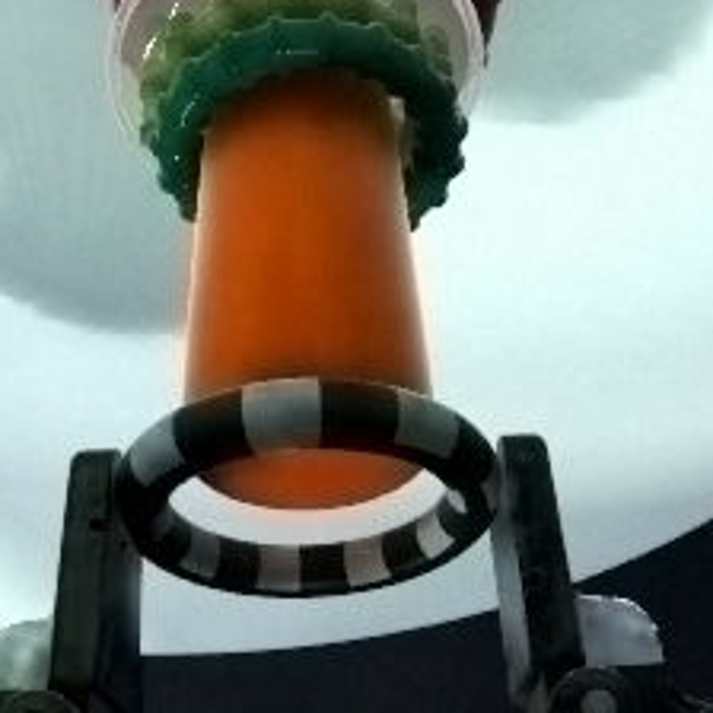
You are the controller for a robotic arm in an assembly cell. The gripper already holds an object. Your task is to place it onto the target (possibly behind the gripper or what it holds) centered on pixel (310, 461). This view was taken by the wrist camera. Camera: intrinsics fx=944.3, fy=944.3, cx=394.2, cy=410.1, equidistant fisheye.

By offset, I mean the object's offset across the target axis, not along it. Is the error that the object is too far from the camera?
Yes

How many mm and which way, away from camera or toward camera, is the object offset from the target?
3 mm away from the camera.

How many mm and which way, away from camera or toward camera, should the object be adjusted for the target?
3 mm toward the camera.
